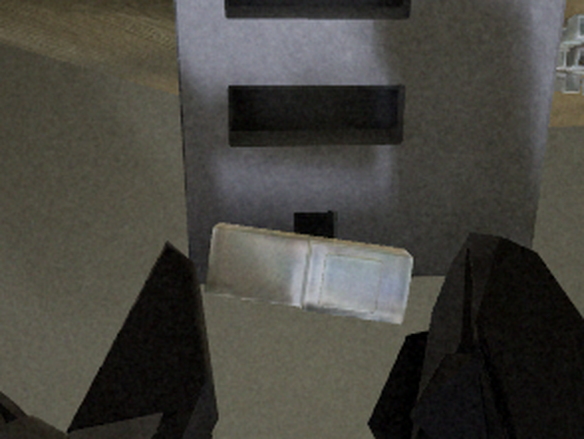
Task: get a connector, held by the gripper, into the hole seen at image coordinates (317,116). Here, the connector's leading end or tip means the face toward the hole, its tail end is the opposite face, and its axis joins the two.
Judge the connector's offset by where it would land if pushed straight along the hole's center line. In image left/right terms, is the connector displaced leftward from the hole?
Yes
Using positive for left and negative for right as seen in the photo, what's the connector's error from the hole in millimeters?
+5 mm
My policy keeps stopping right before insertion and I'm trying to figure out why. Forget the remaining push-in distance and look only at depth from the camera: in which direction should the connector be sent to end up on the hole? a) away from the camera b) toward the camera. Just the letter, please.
b
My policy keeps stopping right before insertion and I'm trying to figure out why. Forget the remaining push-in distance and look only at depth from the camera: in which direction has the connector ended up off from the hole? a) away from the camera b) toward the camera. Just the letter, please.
a
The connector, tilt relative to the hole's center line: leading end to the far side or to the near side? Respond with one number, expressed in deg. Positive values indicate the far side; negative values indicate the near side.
25
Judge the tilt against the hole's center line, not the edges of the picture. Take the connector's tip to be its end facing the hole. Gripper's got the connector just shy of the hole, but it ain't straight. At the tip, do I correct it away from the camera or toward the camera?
Toward
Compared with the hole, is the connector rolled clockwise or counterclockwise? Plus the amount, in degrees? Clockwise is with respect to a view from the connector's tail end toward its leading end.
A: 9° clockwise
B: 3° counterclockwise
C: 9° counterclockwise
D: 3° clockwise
A
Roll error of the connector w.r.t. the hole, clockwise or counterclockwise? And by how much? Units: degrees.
Clockwise, 9°
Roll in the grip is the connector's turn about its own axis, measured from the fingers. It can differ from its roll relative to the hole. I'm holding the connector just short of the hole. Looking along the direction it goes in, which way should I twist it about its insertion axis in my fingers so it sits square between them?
Counterclockwise
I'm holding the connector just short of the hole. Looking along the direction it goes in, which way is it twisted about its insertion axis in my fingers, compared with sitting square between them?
Clockwise
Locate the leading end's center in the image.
(307, 268)
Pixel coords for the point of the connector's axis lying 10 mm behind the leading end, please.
(308, 277)
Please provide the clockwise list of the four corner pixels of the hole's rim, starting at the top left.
(227, 85), (405, 84), (402, 144), (229, 147)
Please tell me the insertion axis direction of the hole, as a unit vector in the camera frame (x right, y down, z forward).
[-0.14, -0.50, 0.86]
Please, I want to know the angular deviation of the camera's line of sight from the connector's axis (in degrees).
7°
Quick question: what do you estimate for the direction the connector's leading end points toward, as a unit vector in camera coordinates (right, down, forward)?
[-0.08, -0.10, 0.99]
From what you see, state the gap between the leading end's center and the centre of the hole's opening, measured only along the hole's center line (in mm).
25 mm
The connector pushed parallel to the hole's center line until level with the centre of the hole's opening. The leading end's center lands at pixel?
(295, 184)
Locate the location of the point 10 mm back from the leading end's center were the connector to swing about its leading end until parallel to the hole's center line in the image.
(313, 309)
